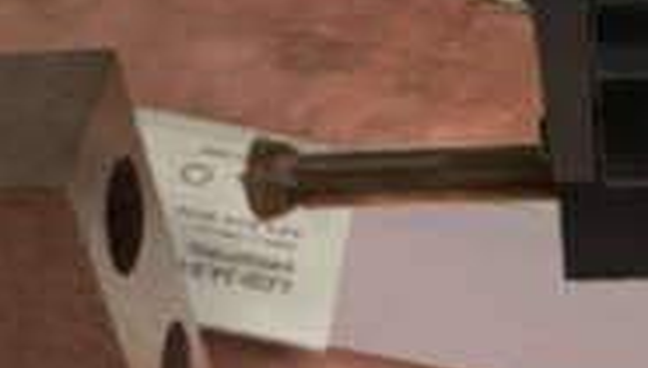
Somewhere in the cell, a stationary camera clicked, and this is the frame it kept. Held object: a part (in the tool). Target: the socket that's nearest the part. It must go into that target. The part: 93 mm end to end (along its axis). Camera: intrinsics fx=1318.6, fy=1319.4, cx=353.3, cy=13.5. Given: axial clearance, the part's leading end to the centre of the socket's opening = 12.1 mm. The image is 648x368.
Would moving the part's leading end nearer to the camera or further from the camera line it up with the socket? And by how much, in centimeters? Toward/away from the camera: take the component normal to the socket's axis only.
nearer, 0.08 cm

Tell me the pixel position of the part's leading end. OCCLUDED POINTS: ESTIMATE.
(251, 179)

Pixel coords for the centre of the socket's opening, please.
(125, 215)

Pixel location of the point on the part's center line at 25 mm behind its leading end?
(518, 168)

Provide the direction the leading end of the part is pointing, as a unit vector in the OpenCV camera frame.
[-0.99, 0.06, 0.16]

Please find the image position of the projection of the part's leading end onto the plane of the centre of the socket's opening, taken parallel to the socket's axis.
(127, 183)

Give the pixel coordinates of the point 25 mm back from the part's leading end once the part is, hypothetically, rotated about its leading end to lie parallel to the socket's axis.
(518, 170)

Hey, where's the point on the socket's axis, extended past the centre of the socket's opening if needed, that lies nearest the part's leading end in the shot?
(250, 212)
